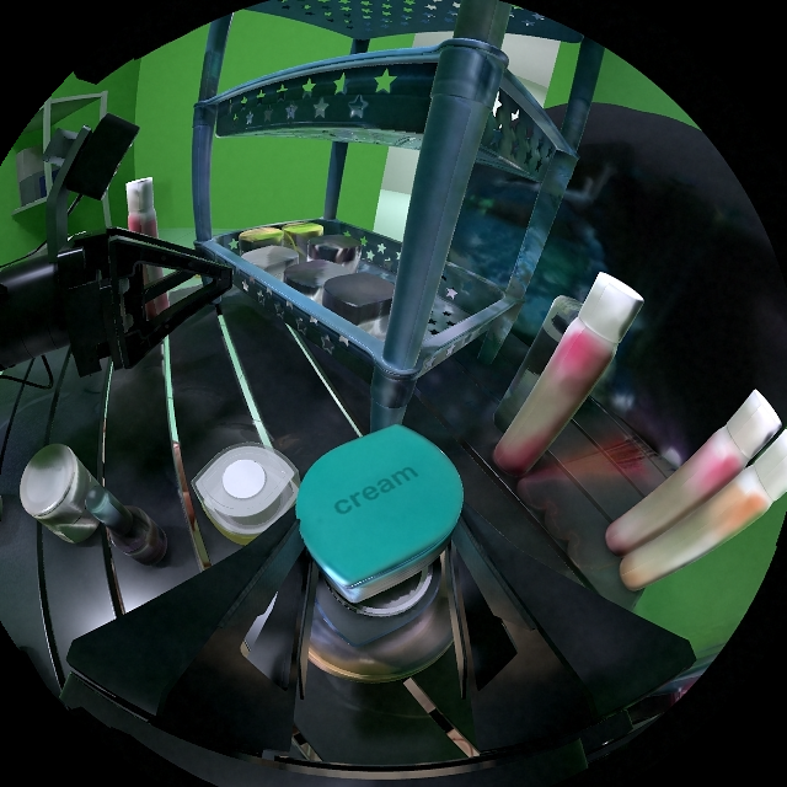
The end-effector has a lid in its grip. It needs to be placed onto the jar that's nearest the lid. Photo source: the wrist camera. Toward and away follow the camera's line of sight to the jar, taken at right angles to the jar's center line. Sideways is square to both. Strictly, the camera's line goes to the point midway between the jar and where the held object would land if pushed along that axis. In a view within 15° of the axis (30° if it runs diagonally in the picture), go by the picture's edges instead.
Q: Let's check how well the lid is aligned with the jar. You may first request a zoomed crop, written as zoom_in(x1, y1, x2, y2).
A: zoom_in(220, 420, 540, 740)
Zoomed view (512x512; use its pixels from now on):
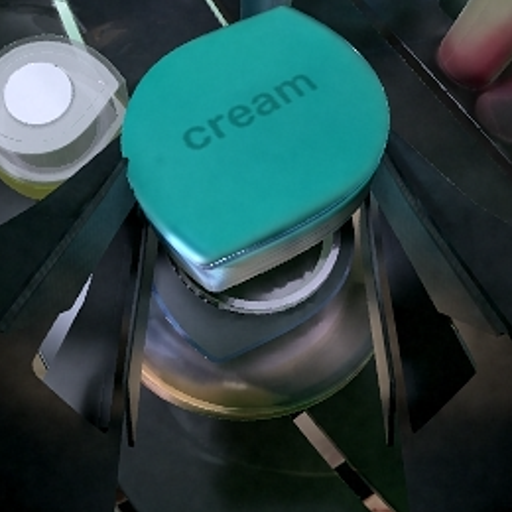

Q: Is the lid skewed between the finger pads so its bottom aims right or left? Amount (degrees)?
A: 1° right

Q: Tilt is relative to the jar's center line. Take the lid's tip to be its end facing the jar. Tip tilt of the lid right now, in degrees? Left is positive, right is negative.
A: -13°

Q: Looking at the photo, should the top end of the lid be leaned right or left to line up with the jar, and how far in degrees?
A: Right, 13°

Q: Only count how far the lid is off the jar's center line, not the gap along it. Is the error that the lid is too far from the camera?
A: Yes

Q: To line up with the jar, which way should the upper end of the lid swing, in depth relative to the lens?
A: Toward the lens

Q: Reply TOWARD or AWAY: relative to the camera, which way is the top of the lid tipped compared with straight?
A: AWAY
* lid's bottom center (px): (256, 153)
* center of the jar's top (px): (256, 225)
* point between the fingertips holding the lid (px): (254, 155)
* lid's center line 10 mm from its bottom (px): (254, 125)
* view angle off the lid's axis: 32°
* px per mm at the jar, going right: 4.9
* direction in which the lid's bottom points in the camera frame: [0.00, 0.81, 0.59]
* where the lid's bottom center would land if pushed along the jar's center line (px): (251, 165)
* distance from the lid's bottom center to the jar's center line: 13.6 mm
